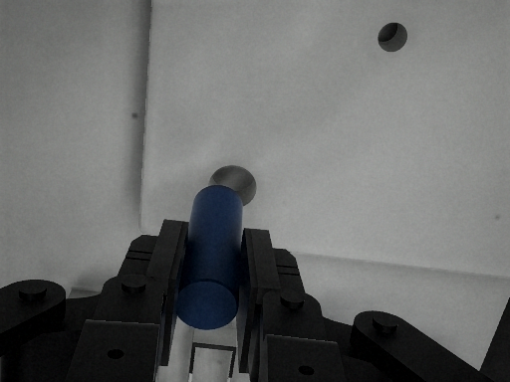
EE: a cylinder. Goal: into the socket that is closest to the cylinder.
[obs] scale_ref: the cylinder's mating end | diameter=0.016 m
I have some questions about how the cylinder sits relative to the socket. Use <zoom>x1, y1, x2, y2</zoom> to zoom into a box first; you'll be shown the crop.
<zoom>60, 80, 310, 330</zoom>
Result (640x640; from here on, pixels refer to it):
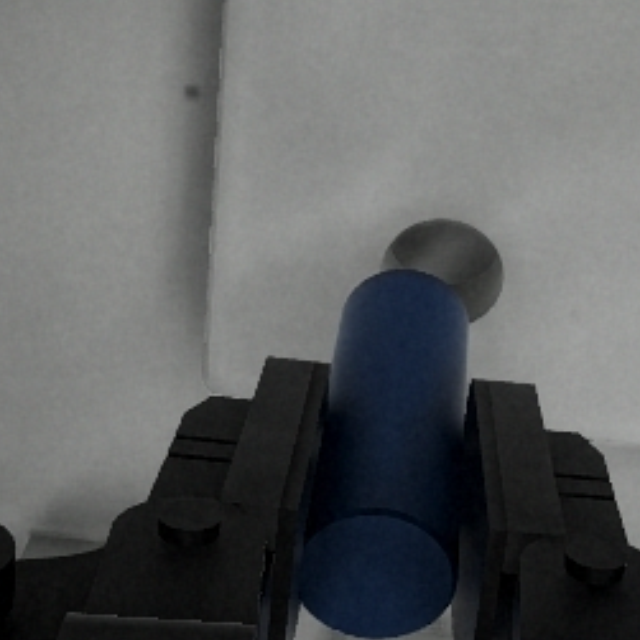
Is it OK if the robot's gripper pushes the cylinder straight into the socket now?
No. Move the cylinder 4.2 mm right and 3.2 mm farther from the camera. Then push it straight in.
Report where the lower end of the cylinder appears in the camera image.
[404, 323]
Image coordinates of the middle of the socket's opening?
[441, 275]
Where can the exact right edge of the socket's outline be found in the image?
[502, 281]
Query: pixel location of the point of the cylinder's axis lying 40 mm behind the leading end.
[383, 516]
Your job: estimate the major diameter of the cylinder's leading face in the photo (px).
128 px
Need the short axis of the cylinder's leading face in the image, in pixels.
110 px
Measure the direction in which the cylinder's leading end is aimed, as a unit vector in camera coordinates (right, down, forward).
[0.00, -0.47, 0.88]
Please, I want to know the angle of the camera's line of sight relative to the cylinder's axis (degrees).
30 degrees
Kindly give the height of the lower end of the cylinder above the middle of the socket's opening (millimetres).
20.9 mm
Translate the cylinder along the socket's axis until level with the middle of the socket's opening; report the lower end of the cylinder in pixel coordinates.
[413, 251]
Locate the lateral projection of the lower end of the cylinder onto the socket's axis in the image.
[436, 349]
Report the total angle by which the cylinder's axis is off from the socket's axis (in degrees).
1 degree
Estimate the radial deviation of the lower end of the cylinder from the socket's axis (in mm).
5.3 mm
